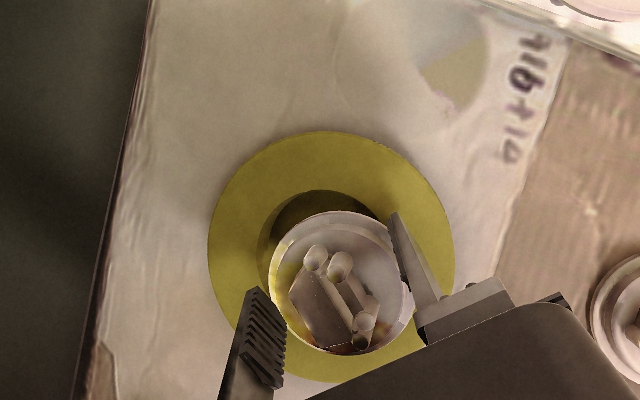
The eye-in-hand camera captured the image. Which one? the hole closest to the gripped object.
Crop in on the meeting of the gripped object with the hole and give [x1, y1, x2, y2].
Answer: [210, 20, 590, 400]
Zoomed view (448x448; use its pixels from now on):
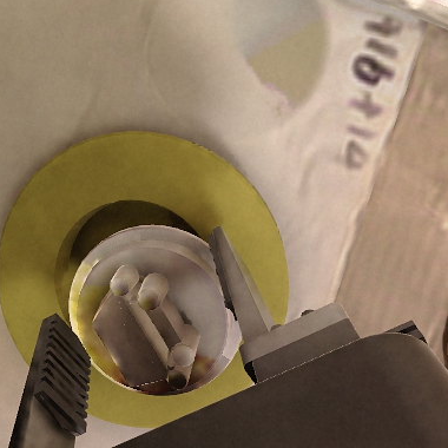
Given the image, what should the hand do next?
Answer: Swing the gripped object's rear end 3 degrees to the left and 5 degrees toward the top of the picture, pivoting on its leading end. Shift the gripped object 14.4 mm to the left and 5.5 mm toward the top of the picture. Then guide it straight in.
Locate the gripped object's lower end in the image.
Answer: (155, 309)
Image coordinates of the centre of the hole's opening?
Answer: (131, 282)
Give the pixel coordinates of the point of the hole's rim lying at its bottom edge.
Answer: (131, 363)
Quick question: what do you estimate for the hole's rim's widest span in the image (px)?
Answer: 168
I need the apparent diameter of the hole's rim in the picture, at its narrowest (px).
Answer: 157
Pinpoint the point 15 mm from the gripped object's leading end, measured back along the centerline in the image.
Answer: (148, 324)
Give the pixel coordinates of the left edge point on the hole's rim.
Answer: (54, 278)
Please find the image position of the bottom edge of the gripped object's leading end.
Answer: (156, 390)
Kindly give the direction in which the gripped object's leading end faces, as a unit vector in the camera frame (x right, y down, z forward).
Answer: [0.20, -0.18, 0.96]
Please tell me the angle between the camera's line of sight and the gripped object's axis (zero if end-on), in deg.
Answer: 23
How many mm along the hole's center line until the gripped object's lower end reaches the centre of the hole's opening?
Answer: 19.6 mm
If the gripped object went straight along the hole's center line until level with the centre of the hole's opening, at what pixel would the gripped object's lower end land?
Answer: (164, 297)
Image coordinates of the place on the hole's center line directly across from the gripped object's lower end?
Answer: (119, 293)
